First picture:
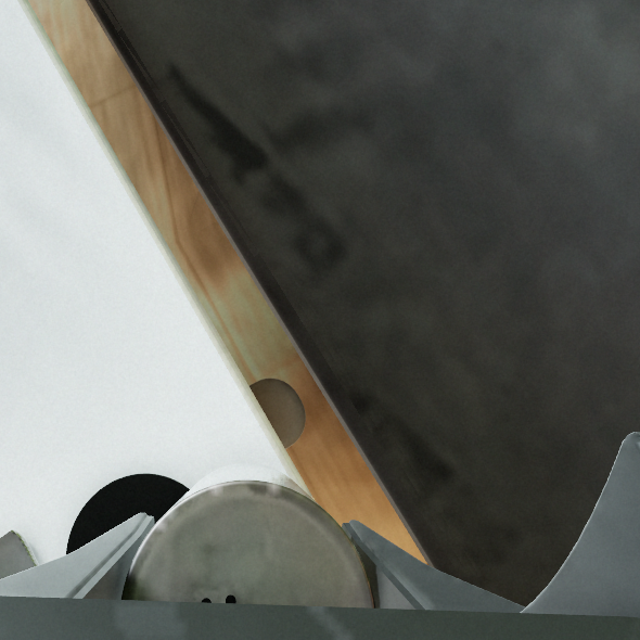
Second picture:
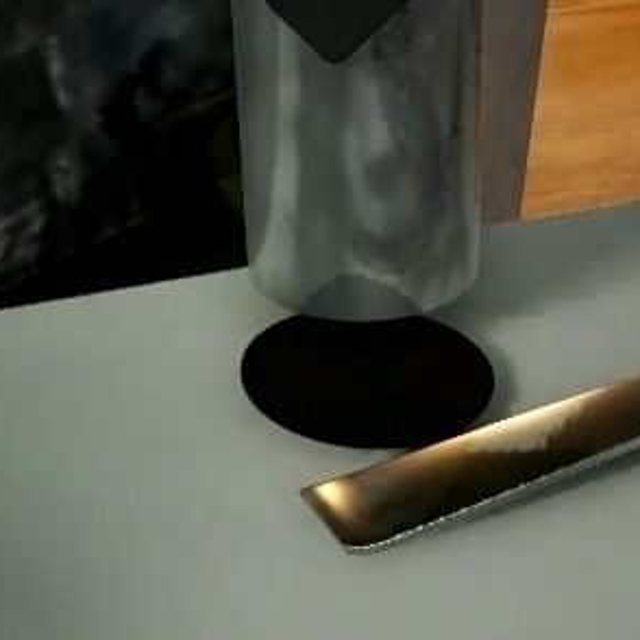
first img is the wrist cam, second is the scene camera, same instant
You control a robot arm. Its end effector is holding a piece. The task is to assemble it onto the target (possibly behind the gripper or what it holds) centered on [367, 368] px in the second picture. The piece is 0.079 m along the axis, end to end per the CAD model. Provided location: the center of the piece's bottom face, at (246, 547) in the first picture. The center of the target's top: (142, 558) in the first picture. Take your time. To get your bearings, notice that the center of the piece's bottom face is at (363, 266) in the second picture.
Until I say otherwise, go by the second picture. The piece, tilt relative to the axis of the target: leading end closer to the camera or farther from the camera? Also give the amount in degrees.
1° closer

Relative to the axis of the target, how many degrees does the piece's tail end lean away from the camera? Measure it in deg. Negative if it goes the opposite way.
1

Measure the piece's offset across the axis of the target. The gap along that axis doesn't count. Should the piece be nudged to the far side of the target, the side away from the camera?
No

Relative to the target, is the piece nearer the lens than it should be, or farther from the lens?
Farther

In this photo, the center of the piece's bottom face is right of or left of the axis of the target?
left
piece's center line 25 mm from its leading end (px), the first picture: (246, 563)
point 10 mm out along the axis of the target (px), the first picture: (136, 569)
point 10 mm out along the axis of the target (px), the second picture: (372, 300)
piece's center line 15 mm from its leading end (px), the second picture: (361, 165)
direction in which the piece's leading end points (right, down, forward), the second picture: [0.02, 0.84, 0.55]
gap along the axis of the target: 3.2 mm
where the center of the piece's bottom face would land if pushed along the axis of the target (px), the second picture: (361, 286)
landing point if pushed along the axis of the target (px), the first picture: (247, 544)

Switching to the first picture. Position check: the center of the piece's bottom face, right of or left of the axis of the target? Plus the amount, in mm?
21.8 mm right

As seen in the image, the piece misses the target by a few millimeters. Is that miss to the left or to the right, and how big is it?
To the right, 21.8 mm
